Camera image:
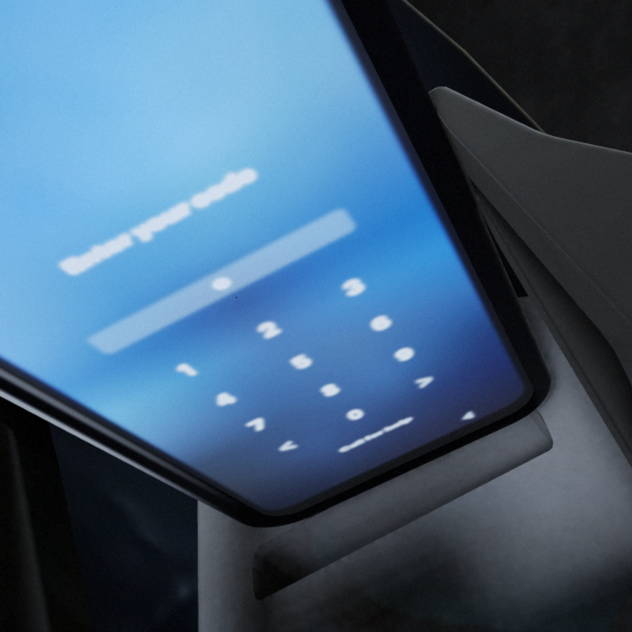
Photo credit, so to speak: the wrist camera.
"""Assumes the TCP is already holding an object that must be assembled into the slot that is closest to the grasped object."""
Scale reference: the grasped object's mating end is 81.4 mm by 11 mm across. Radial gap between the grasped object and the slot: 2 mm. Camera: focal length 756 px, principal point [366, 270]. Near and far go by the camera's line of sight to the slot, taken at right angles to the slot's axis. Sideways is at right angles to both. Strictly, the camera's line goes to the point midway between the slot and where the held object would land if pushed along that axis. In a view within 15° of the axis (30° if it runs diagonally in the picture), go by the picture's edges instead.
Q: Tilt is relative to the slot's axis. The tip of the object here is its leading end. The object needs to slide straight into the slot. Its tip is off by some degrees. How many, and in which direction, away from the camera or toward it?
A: 14 degrees, away from the camera.
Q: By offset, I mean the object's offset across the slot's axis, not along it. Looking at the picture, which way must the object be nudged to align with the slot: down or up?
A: Down
